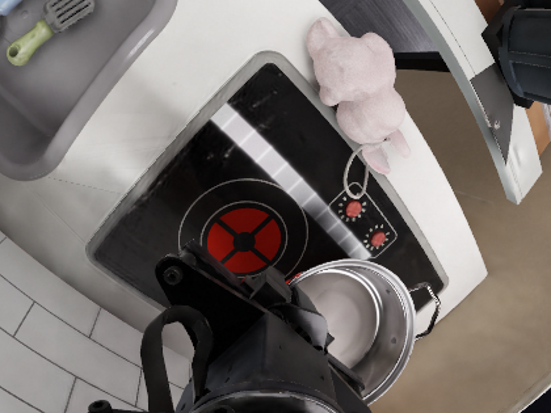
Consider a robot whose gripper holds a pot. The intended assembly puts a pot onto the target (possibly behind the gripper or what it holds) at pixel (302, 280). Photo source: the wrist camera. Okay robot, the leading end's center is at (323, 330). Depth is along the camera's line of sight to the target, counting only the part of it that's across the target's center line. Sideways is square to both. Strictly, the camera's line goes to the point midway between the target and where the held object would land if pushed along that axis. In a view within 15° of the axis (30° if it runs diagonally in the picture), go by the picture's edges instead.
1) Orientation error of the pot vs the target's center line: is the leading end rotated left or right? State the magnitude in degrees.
left, 9 degrees

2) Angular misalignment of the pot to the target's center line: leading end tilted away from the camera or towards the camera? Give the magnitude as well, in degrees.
away, 22 degrees

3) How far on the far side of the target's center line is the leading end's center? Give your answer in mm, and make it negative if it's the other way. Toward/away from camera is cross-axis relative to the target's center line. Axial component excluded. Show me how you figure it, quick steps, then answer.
Leading end at (323, 330), target at (302, 280)
Gap along the axis ≈ 54.5 mm
Pushed straight on, it lands at (302, 279)
Its miss has a component of 0.9 px towards the camera
Scale that way ≈ 0.99 px/mm
Offset = 0.9 / 0.99 = 0.9 mm
=> -0.9
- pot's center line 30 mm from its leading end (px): (340, 349)
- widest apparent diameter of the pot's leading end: 127 px
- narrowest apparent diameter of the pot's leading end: 108 px
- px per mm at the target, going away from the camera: 1.0
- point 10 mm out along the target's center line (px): (305, 288)
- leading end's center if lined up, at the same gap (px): (323, 331)
